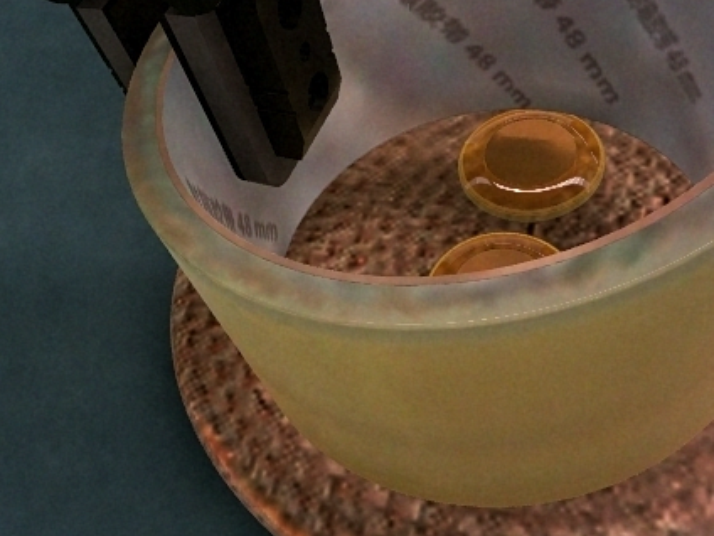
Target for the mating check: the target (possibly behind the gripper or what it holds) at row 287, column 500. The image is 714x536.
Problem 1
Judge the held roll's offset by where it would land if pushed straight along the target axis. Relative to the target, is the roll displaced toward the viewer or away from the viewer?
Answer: Toward the viewer

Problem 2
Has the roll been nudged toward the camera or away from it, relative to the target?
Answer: Toward it

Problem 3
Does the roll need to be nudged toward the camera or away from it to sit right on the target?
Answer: Away from it

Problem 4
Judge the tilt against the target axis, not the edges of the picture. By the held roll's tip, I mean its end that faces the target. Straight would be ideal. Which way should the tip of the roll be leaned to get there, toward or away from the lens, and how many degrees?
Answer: Away from the lens, 2.7°

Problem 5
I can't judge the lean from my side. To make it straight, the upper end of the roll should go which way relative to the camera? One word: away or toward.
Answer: toward

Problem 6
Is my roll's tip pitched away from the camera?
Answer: No.

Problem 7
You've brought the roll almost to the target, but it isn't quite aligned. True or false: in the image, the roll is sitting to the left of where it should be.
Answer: True

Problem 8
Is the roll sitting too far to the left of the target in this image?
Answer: Yes

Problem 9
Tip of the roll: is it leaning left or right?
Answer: Right.

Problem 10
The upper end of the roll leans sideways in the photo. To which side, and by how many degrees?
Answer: Left, 2.7°
